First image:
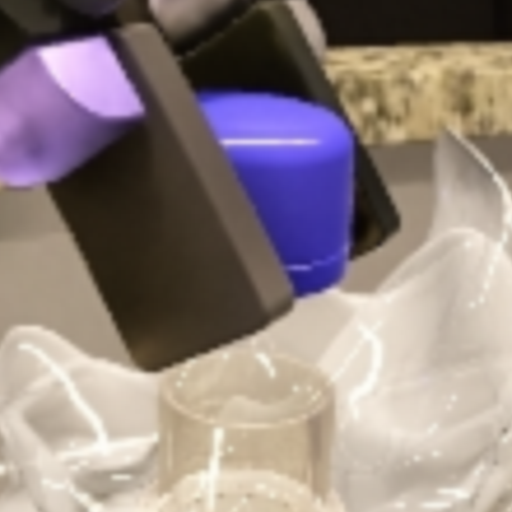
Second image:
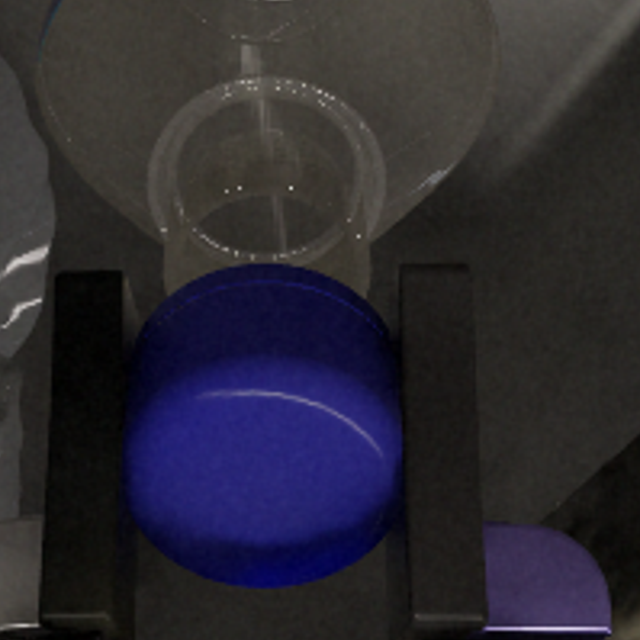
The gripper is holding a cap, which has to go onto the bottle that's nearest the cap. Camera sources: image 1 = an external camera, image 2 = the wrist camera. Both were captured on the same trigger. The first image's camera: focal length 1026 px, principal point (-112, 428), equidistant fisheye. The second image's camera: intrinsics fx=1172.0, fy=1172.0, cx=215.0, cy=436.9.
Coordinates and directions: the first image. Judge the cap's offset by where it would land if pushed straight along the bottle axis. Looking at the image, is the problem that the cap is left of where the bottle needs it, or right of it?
It's left of it.
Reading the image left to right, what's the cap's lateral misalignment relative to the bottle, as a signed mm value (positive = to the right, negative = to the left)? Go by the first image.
-2 mm
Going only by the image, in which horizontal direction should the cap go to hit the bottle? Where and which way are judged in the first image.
Rightward
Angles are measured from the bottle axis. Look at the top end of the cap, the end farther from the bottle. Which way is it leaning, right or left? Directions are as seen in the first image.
Right
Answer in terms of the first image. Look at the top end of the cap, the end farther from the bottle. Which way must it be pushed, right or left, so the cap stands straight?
Left
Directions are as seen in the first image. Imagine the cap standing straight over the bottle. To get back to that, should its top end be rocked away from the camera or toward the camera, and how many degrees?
Away from the camera, 2 degrees.
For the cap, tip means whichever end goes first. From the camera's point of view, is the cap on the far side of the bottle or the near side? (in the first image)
The far side
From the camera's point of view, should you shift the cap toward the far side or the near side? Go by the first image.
The near side
